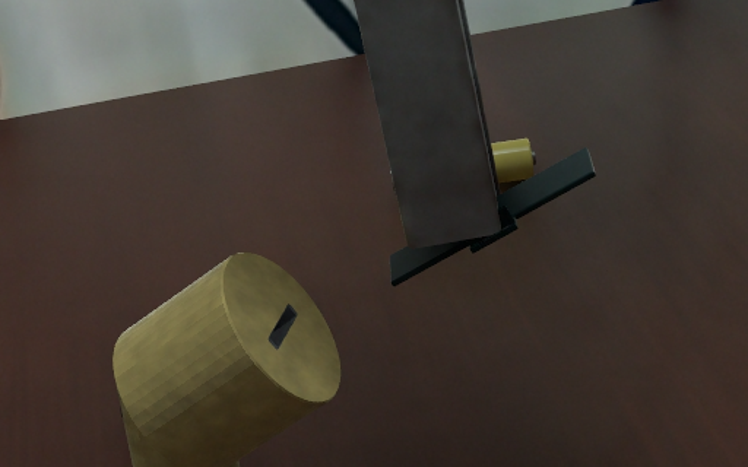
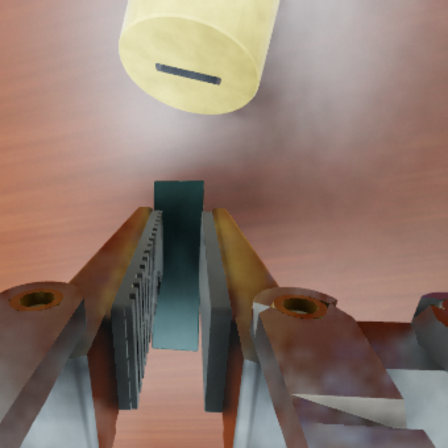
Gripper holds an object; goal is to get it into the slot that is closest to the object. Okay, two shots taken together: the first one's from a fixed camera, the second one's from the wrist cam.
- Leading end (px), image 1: (391, 271)
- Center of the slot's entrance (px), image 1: (283, 326)
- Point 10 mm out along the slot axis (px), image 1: (314, 305)
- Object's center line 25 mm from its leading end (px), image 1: (483, 220)
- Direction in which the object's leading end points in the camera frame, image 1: [-0.86, 0.48, 0.19]
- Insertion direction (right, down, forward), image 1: [-0.75, 0.52, 0.42]
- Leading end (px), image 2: (179, 180)
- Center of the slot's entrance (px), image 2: (188, 74)
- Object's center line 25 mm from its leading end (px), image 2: (177, 262)
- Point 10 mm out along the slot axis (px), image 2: (180, 108)
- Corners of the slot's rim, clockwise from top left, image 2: (159, 64), (217, 77), (216, 84), (160, 71)
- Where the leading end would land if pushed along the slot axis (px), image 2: (201, 87)
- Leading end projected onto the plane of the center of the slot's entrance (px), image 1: (299, 333)

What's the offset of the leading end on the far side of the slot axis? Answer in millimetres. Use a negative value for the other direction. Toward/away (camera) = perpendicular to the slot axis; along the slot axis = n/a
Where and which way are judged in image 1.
5.2

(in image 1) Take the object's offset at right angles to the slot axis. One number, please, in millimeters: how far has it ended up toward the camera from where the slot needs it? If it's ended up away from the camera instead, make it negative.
-5.2 mm

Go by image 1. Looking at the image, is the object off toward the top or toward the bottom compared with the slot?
It's off toward the bottom of the image.

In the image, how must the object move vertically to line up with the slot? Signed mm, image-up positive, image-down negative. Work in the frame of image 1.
+3.6 mm

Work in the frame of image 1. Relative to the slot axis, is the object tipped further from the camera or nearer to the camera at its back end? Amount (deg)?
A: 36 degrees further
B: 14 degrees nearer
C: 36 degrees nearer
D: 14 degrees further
D

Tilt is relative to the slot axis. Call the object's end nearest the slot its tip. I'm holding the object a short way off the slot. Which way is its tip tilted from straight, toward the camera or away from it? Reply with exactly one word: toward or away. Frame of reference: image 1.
toward

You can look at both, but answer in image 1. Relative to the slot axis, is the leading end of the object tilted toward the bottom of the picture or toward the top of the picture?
Up

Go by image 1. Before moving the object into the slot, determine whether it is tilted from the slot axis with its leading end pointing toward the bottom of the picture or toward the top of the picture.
Up

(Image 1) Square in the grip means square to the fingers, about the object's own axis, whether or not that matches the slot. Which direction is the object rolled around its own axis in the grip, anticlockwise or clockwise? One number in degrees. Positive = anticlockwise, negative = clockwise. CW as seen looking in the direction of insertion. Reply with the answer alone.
8

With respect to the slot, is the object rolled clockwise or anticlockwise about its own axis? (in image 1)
Anticlockwise

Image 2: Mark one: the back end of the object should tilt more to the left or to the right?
left

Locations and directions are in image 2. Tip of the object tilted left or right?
Left
